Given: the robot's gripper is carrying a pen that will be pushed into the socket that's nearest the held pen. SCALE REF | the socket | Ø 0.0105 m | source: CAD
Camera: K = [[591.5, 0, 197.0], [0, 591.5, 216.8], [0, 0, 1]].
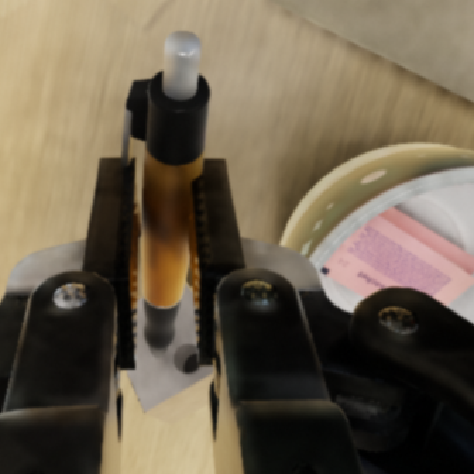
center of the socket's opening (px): (187, 358)
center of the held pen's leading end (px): (157, 355)
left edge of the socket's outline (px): (173, 358)
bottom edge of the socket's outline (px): (187, 373)
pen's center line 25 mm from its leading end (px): (159, 328)
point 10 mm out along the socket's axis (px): (181, 352)
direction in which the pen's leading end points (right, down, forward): [-0.08, 0.54, 0.84]
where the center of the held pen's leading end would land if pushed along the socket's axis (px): (160, 357)
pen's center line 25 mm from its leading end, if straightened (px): (137, 339)
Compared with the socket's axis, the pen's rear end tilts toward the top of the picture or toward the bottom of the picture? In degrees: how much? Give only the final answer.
8 deg up
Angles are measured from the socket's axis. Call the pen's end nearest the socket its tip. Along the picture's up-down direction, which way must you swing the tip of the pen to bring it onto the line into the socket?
Upward
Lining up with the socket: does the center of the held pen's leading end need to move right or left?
right
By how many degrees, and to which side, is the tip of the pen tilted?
16° to the left
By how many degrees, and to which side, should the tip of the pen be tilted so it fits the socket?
16° to the right
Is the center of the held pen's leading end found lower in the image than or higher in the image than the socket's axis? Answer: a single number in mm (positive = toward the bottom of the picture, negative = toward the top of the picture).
-1
